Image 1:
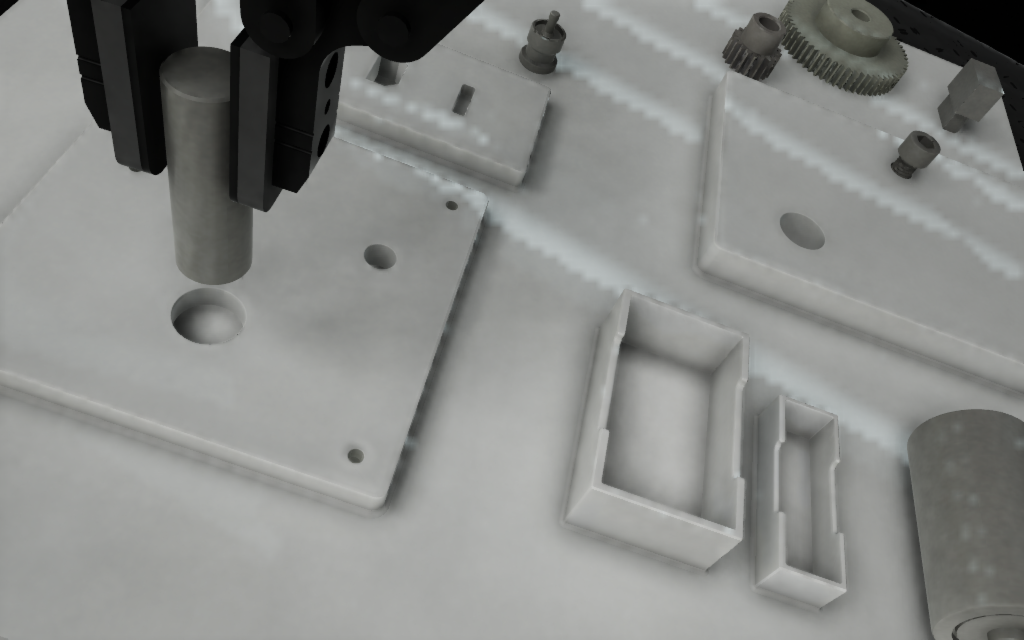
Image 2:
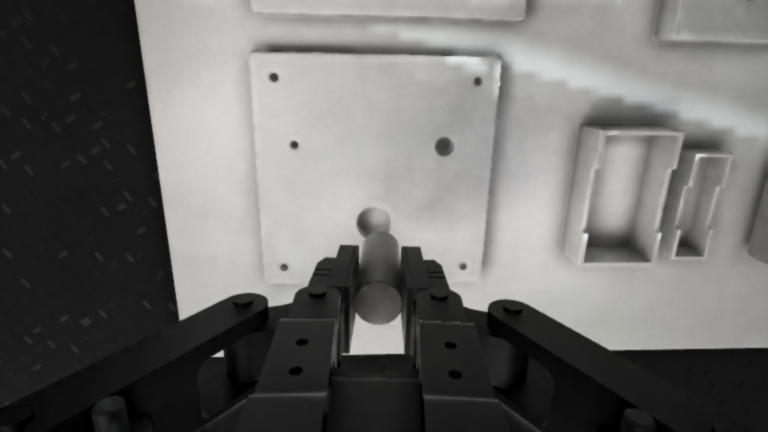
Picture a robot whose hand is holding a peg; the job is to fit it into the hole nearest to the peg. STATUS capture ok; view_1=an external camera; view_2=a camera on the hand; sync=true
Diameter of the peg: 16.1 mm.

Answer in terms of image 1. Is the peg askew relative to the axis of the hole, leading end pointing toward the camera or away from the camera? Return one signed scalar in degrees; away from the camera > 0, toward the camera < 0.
-2.0

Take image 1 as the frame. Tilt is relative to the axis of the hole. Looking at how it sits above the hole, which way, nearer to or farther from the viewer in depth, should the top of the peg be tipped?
Toward the viewer
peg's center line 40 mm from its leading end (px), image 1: (209, 114)
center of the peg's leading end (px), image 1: (214, 258)
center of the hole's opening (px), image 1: (208, 315)

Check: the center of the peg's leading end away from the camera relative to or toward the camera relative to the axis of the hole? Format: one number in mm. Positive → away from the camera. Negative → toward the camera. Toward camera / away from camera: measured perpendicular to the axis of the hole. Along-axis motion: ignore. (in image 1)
-3.4
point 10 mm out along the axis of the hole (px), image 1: (210, 289)
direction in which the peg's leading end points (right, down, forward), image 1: [-0.23, 0.62, 0.75]
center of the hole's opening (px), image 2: (374, 223)
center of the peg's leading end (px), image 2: (380, 248)
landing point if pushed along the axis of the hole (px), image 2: (378, 228)
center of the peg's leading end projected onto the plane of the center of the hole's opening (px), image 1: (211, 326)
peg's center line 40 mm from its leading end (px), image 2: (378, 290)
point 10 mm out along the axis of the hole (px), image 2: (375, 230)

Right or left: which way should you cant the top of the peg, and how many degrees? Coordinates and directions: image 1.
Right, 3.0 degrees

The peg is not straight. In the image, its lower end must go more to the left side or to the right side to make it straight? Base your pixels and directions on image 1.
left
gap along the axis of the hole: 25.5 mm
